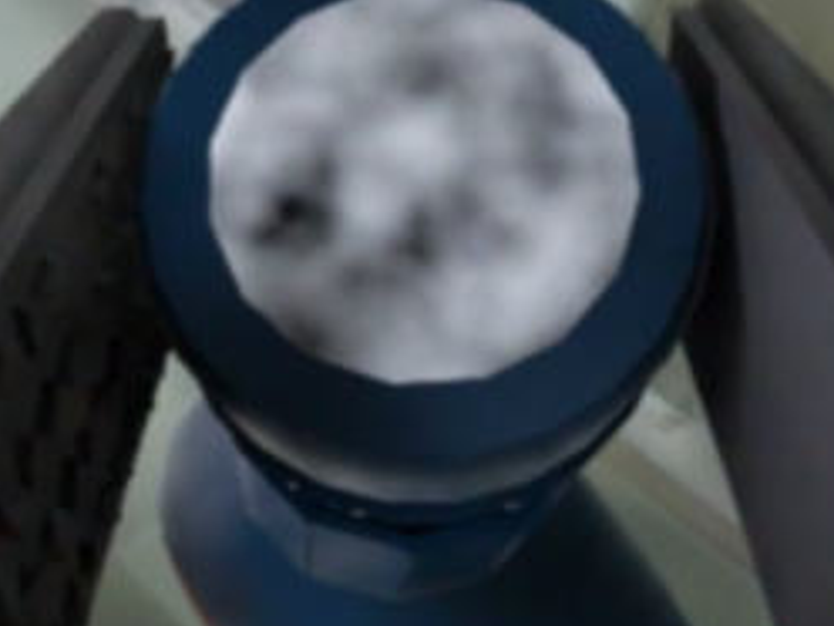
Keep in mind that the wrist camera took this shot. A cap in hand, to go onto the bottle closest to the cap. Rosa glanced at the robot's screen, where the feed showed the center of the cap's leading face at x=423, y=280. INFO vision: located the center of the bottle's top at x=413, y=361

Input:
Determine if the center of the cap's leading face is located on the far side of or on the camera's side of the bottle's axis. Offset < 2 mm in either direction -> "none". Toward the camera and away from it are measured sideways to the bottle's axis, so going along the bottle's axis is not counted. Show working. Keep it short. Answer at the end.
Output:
Bottom at x=423, y=280, bottle at x=413, y=361
Gap along the axis ≈ 9.7 mm
Pushed straight on, it lands at x=414, y=330
Its miss has a component of 30.8 px away from the camera
Scale that way ≈ 9.58 px/mm
Offset = 30.8 / 9.58 = 3.2 mm
Final answer: far side
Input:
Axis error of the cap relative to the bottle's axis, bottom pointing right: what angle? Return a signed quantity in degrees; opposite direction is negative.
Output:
3
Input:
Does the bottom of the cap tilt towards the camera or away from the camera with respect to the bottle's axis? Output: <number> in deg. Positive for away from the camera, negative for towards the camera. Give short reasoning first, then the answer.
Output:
If it were straight, the cap would be seen about 30° from end-on
It's seen about 17° from end-on
Its top leans 30 - 17 = 13° towards the camera, so its bottom points away from the camera
Final answer: 13
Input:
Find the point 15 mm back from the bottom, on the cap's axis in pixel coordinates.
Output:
x=423, y=221
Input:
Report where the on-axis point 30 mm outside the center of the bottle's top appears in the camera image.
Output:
x=449, y=177
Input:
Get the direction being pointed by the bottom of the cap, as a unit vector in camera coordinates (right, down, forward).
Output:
[0.02, 0.46, 0.89]
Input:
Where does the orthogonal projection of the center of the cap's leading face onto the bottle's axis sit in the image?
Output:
x=422, y=313
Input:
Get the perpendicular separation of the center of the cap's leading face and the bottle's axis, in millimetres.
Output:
3.2
